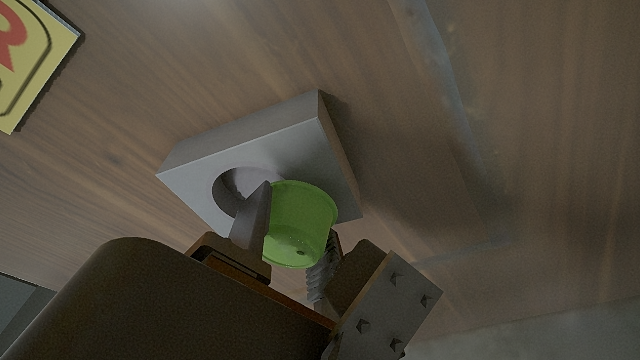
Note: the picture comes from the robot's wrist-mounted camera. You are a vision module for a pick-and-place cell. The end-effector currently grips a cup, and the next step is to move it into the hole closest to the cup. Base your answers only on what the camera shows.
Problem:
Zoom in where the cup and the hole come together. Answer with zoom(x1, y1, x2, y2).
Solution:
zoom(180, 60, 440, 320)
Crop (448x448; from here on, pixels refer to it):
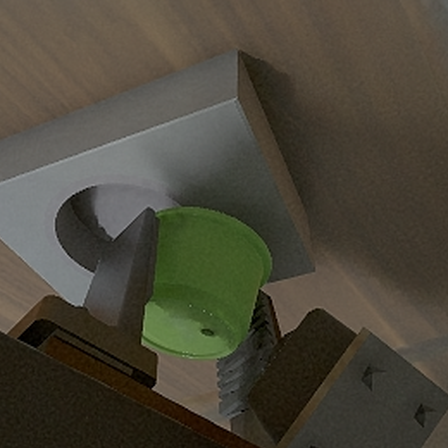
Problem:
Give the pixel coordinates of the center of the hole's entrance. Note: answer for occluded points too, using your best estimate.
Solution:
(128, 238)
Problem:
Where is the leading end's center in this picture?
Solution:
(203, 254)
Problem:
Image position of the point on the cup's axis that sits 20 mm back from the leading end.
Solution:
(189, 301)
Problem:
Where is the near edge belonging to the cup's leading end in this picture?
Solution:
(213, 209)
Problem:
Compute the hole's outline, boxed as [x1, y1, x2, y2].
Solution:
[55, 183, 199, 282]
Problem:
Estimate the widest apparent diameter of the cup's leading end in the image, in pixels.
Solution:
140 px
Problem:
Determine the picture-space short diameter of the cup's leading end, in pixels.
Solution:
83 px
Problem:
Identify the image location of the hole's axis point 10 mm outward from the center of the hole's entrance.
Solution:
(123, 258)
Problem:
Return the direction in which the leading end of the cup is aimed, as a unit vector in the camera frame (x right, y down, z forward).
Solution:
[0.17, -0.71, 0.68]
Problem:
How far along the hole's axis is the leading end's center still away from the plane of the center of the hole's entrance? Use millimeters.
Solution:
7.7 mm
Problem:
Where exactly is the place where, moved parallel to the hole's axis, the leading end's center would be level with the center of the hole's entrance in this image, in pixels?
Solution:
(204, 238)
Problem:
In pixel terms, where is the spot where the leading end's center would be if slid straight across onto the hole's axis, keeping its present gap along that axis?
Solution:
(124, 253)
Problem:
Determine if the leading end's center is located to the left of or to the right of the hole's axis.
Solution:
right
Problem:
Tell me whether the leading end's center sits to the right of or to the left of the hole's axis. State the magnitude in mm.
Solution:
right, 27.6 mm
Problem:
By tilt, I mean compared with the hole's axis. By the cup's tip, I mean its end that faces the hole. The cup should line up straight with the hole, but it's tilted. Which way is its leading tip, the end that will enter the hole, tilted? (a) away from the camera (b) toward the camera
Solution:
b
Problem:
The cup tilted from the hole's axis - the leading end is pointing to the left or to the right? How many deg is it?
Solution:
right, 9°
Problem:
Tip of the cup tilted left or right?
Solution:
Right
